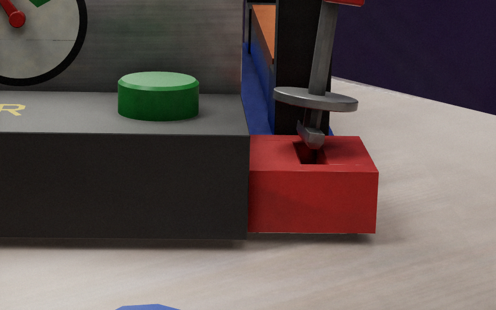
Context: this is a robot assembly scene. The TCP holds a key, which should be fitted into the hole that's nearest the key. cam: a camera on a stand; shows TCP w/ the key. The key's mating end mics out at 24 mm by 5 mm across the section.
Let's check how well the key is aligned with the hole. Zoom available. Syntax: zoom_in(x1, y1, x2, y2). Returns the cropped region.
zoom_in(220, 0, 480, 260)
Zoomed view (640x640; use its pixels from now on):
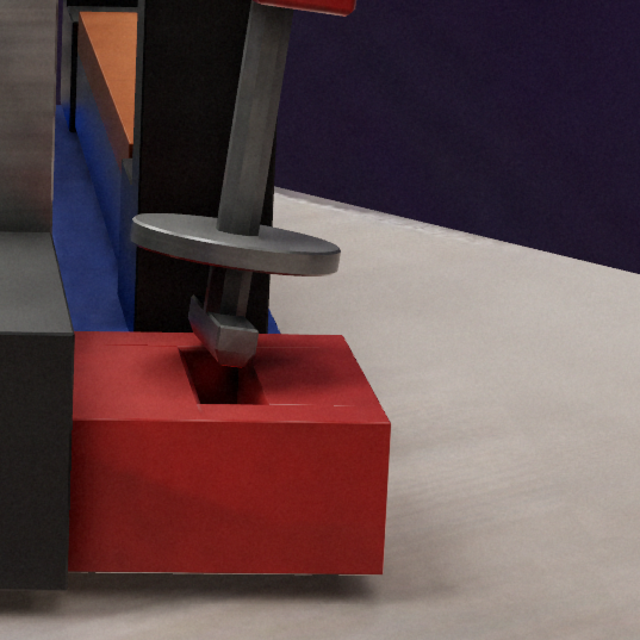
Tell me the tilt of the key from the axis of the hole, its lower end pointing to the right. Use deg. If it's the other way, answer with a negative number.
-6.5
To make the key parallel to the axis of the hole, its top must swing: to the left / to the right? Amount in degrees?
6.5 deg left
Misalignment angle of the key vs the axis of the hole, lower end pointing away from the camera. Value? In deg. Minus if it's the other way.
-5.7
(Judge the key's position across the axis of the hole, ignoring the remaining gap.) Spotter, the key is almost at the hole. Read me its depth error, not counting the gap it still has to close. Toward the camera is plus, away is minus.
-3.3 mm
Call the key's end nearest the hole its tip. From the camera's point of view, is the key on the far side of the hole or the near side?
The far side
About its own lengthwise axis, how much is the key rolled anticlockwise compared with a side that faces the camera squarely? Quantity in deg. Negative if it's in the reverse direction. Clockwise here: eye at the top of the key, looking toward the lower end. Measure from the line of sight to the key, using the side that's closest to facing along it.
9.9
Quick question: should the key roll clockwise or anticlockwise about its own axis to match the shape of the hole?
clockwise
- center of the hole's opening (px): (221, 374)
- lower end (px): (218, 351)
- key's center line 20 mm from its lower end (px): (243, 192)
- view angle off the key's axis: 81.4 deg
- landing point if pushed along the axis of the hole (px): (217, 367)
